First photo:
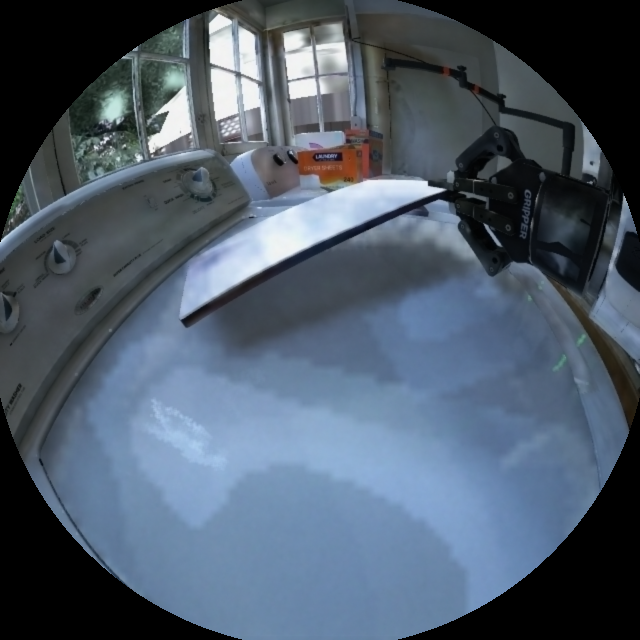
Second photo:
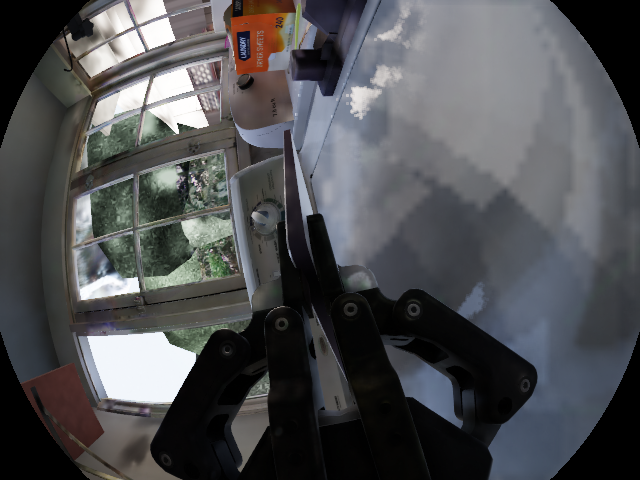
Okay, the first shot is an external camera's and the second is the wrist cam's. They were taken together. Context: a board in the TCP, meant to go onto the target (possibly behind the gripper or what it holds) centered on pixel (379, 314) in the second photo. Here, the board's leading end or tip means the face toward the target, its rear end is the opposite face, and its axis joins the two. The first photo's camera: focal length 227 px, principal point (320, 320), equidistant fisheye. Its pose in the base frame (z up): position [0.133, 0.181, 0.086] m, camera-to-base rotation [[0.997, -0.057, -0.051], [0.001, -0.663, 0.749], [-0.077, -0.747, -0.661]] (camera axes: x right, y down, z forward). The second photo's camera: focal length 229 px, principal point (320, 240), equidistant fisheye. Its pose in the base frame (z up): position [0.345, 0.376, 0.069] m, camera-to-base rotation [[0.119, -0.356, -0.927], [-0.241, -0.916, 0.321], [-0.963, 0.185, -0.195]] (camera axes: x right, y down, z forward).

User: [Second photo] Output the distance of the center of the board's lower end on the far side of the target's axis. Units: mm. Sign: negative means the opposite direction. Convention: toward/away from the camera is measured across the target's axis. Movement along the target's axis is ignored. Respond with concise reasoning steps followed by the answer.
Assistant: The second photo: leading end at (331, 290), target at (379, 314)
The first photo: leading end at (317, 218), target at (329, 268)
Let g be the gap along the axis, d the offset away from the second photo's camera, and s the offset downward in the second photo
s ≈ -34.9 mm
In the second photo it looks 37.4 mm out along the axis: 0.93 g + 0.36 d + 0.03 s = 37.4
In the first photo it looks -9.0 mm across the axis (right is positive): -1.0 d - 0.02 s = -9.0
Solving: g = 37.6 mm, d = 9.7 mm
Answer: +9.7
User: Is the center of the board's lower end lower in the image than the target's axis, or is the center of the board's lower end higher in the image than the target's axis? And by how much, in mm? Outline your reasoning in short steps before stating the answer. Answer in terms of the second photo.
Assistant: Leading end at (331, 290), target at (379, 314)
Gap along the axis ≈ 37.6 mm
Pushed straight on, it lands at (366, 281)
Its miss has a component of 34.8 px up in the image
Scale that way ≈ 1.0 px/mm
Offset = 34.8 / 1.0 = 34.8 mm
Answer: 34.8 mm higher
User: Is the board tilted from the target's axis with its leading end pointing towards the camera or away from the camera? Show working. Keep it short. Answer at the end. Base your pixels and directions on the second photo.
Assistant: If it were straight, the board would be seen about 79° from end-on
It's seen about 92° from end-on
Its rear end leans 92 - 79 = 13° away from the camera, so its leading end points towards the camera
Answer: towards
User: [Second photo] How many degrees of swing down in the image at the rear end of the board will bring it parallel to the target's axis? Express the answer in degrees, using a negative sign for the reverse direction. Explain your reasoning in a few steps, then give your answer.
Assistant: Leading end at (331, 290)
10 mm back along its center line: (321, 292)
If it were straight, that would be at (321, 292)
The difference has a component of 0.1 px up in the image
At about 1.02 px/mm, that's 0.1 / 1.02 = 0.1 mm
Its rear end leans asin(0.1 / 10) = 1° that way, so its leading end points down in the image
Answer: +1
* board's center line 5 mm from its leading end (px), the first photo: (315, 214)
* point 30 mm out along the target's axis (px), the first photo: (327, 237)
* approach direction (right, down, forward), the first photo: [0.08, 0.75, 0.66]
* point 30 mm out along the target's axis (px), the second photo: (350, 322)
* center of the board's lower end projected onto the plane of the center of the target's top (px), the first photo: (320, 252)
